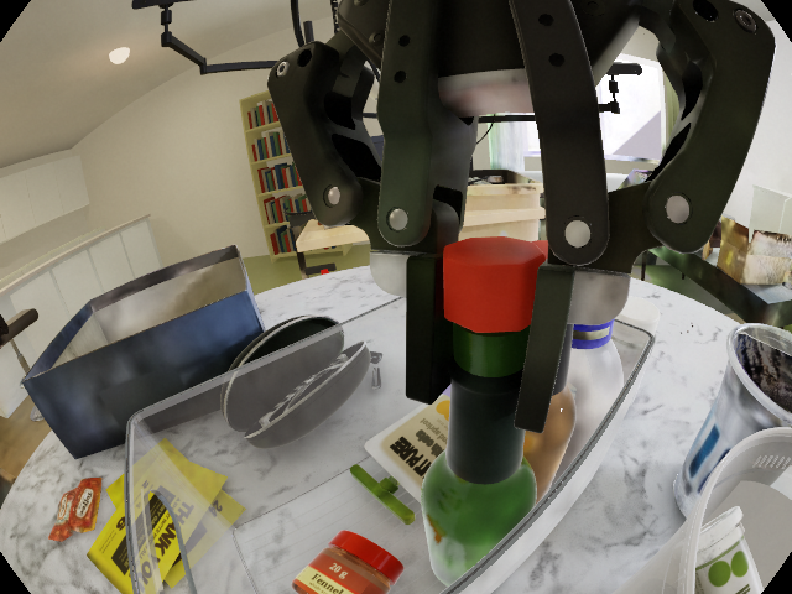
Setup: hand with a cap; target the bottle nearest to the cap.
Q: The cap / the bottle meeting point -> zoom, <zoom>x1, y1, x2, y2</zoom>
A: <zoom>430, 230, 570, 370</zoom>
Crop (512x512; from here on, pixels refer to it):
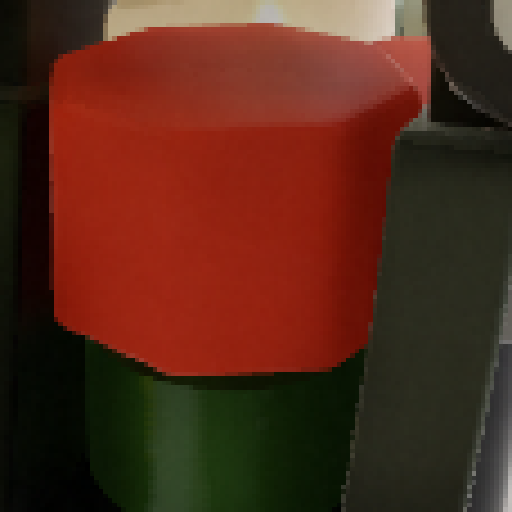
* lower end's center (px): (230, 282)
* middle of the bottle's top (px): (229, 308)
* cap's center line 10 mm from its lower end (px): (232, 137)
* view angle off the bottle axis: 60°
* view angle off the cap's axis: 63°
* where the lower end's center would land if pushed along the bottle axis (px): (229, 320)
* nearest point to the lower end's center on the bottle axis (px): (230, 270)
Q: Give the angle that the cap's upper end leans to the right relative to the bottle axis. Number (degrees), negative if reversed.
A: 0
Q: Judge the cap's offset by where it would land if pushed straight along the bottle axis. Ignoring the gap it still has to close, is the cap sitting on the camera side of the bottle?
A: Yes
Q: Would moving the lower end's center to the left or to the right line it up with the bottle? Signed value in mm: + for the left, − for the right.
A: 0
